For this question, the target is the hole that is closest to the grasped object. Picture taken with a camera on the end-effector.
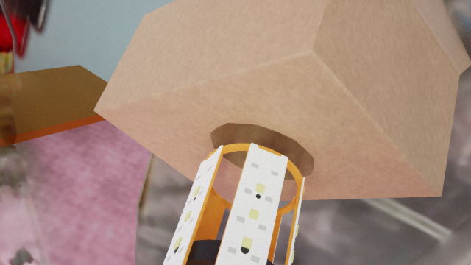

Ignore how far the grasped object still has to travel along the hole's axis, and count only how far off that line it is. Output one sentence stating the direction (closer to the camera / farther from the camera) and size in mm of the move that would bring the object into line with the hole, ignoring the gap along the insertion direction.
Move it 2 mm farther from the camera.

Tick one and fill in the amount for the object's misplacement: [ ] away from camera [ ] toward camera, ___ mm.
Toward camera, 2 mm

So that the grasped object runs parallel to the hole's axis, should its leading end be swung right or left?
right

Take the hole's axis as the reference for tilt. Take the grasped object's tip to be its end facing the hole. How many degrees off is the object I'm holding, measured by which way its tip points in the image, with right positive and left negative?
-3°

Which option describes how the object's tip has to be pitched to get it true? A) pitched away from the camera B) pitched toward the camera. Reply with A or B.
B

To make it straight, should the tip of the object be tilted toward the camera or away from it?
The tip should be tilted 18° toward the camera.

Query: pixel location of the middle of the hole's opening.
(261, 153)

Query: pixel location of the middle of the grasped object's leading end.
(252, 181)

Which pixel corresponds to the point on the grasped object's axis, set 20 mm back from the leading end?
(240, 223)

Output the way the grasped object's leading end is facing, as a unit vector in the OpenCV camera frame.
[0.22, -0.67, 0.71]

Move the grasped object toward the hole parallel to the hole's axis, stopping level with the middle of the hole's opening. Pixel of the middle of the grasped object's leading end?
(262, 151)

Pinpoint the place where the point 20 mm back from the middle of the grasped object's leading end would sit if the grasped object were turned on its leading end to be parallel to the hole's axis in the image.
(235, 230)

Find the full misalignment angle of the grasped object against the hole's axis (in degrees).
19
